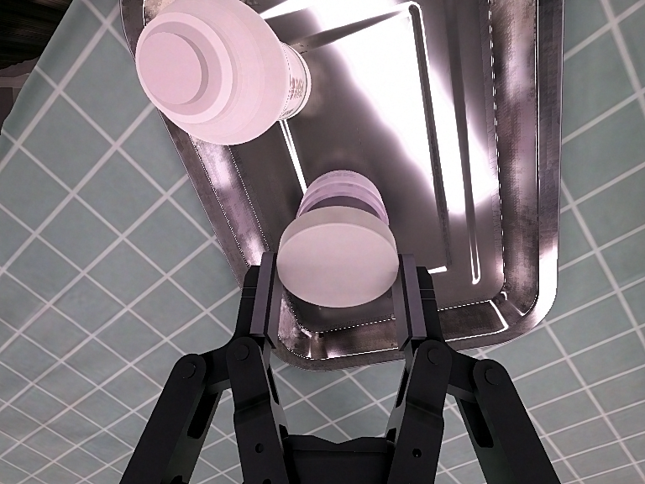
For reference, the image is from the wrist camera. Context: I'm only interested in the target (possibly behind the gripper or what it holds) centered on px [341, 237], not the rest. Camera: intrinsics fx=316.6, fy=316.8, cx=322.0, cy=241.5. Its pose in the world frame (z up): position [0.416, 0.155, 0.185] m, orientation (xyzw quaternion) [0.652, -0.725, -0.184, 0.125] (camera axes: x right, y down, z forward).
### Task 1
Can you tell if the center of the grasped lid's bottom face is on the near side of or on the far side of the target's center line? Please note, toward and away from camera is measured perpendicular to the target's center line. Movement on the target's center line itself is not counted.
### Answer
Far side

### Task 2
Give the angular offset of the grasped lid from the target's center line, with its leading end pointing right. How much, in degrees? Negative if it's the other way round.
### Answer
-1

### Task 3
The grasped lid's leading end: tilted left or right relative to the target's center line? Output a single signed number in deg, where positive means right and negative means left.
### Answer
-1

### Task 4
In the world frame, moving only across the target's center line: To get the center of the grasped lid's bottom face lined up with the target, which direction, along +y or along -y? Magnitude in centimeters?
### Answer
-y, 0.22 cm

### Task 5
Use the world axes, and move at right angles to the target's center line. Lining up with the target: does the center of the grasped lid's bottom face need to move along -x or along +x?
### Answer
+x

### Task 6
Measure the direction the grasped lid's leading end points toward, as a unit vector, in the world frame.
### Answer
[0.29, -0.01, -0.96]

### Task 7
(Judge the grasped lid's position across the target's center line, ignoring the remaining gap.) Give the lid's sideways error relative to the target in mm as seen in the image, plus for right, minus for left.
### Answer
-1.8 mm

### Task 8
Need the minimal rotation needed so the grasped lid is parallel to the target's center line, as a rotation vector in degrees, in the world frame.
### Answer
[1, 17, 0]

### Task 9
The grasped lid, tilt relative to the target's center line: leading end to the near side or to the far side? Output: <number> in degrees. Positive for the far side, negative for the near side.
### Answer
-17

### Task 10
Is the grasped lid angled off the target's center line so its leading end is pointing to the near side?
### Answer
Yes

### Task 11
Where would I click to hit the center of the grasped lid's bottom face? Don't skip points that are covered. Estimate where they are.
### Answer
[337, 252]

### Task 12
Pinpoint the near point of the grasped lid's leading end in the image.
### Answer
[338, 205]

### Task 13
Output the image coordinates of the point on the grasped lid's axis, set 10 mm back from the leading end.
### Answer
[337, 268]

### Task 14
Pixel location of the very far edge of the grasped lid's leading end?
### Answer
[336, 289]

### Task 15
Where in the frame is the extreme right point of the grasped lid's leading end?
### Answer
[395, 253]

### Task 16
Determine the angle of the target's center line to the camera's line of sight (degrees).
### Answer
25°

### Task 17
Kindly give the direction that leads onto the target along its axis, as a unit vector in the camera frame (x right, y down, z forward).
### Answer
[0.06, -0.43, 0.90]

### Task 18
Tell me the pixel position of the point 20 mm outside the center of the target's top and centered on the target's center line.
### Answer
[341, 257]

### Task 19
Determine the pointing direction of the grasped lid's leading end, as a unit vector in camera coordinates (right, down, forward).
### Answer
[0.04, -0.67, 0.74]

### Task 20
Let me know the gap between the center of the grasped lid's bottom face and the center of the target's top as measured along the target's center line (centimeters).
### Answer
0.87 cm

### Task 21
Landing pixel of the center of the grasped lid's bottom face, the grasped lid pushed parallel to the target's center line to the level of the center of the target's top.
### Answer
[337, 244]

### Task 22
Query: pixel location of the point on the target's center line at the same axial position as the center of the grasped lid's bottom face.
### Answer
[341, 245]
